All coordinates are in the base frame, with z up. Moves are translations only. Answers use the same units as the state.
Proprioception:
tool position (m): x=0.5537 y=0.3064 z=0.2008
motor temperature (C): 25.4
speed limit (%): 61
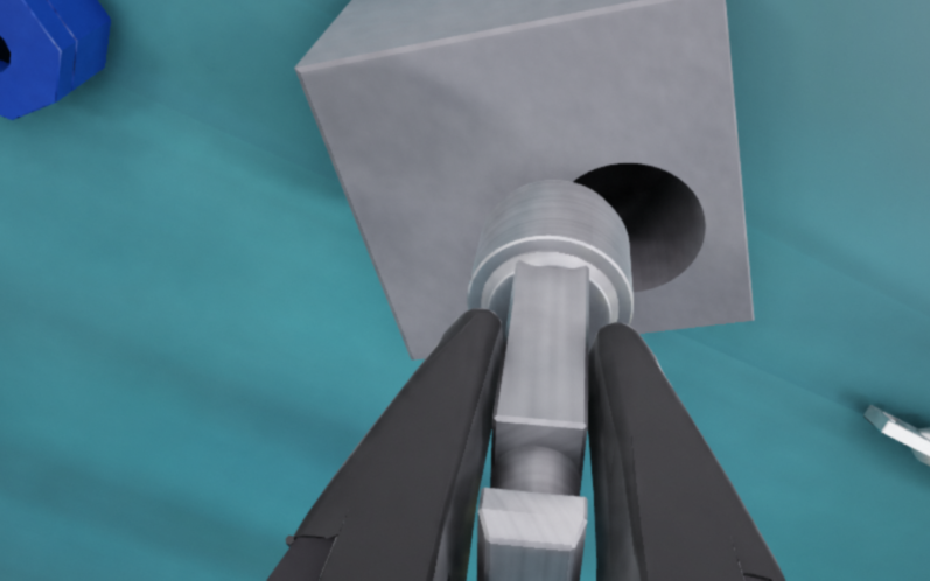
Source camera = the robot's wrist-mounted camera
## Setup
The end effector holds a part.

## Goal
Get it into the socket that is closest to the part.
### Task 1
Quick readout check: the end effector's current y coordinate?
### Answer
0.3064

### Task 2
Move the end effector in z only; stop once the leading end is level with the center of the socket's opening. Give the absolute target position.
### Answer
x=0.5537 y=0.3064 z=0.1823

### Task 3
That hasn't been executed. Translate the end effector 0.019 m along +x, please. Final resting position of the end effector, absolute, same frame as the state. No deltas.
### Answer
x=0.5727 y=0.3064 z=0.2008
